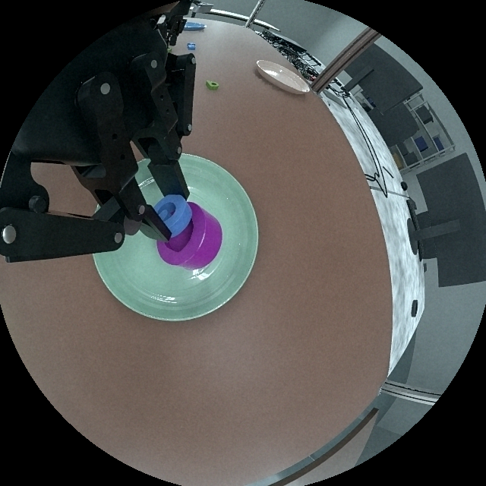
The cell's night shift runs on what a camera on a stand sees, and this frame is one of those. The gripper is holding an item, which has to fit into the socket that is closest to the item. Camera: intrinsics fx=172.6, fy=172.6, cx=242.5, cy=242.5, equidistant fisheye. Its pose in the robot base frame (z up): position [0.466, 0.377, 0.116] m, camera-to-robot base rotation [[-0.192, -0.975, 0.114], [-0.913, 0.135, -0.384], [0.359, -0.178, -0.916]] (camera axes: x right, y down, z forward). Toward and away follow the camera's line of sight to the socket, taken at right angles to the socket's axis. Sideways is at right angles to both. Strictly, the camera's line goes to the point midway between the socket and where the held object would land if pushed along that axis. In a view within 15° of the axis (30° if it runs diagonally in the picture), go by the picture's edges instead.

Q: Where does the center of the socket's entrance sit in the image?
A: [178, 231]
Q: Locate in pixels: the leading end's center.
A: [174, 219]
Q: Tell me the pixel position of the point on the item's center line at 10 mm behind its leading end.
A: [168, 211]
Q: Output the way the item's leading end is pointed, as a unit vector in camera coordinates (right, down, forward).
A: [0.16, 0.42, 0.89]
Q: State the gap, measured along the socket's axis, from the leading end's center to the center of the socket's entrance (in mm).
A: 7.6
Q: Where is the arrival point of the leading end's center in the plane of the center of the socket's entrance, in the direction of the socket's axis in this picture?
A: [180, 222]
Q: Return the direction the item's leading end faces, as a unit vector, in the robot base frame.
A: [-0.34, -0.43, -0.84]
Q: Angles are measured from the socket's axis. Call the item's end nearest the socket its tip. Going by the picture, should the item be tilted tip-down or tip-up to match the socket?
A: tip-up
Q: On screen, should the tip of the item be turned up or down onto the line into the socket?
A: up
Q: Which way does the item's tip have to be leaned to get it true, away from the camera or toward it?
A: Toward
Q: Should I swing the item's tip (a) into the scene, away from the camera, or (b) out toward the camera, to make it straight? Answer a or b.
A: b
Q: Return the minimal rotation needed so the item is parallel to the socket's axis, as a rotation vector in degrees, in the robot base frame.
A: [-12, -5, 7]
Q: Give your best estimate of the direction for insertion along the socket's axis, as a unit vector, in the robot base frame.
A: [-0.20, -0.64, -0.74]
